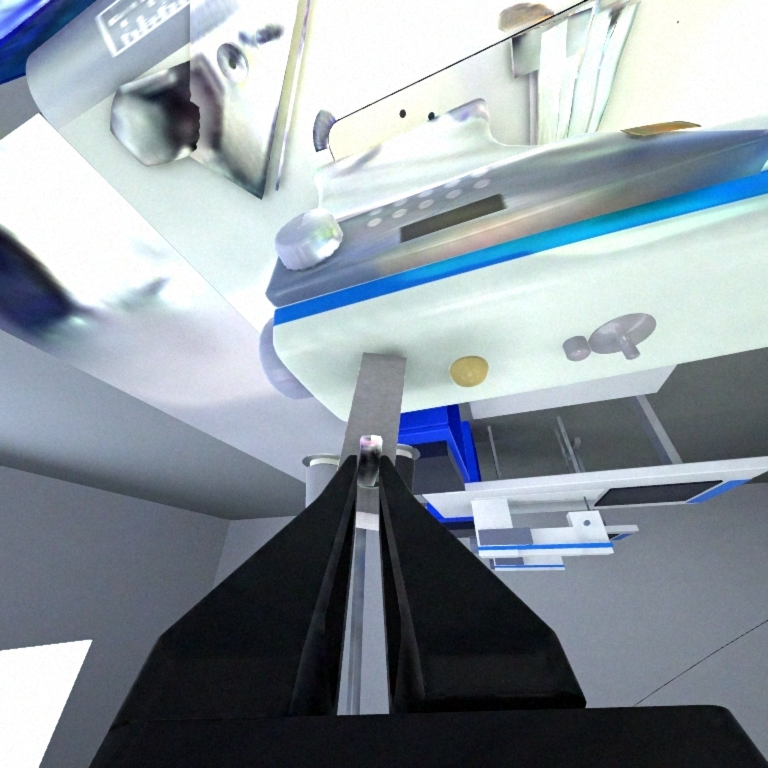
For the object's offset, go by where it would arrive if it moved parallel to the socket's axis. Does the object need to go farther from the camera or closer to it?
Farther from the camera, by 5.7 mm.
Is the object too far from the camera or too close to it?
Too close to the camera, by 5.7 mm.
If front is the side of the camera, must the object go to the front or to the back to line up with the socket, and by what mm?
To the back, 5.7 mm.
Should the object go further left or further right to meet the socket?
right
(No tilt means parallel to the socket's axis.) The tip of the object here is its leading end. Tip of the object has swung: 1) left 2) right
1
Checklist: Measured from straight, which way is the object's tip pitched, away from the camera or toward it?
The tip is pitched 14.4° toward the camera.
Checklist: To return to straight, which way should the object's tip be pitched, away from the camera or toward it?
The tip should be pitched 14.4° away from the camera.
